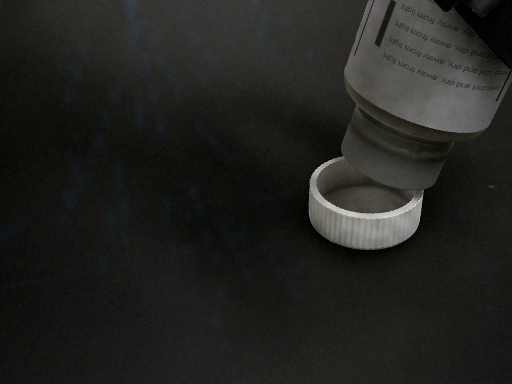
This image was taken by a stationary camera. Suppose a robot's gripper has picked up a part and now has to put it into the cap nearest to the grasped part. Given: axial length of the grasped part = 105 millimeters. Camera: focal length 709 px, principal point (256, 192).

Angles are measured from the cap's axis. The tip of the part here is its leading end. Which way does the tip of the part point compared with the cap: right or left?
Left

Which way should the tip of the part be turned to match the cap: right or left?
Right

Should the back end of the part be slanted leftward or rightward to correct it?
It should be slanted leftward.

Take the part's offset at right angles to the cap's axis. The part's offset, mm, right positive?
7.1 mm

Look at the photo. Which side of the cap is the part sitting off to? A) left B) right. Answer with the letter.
B

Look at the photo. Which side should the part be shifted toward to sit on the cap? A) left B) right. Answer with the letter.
A

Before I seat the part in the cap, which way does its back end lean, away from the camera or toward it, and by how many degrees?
Away from the camera, by 5.0 degrees.

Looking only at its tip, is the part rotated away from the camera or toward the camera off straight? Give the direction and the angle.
Toward the camera, 5.0°

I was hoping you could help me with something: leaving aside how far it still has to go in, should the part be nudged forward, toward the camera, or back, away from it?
forward

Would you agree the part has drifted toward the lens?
No

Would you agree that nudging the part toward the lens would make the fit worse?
No
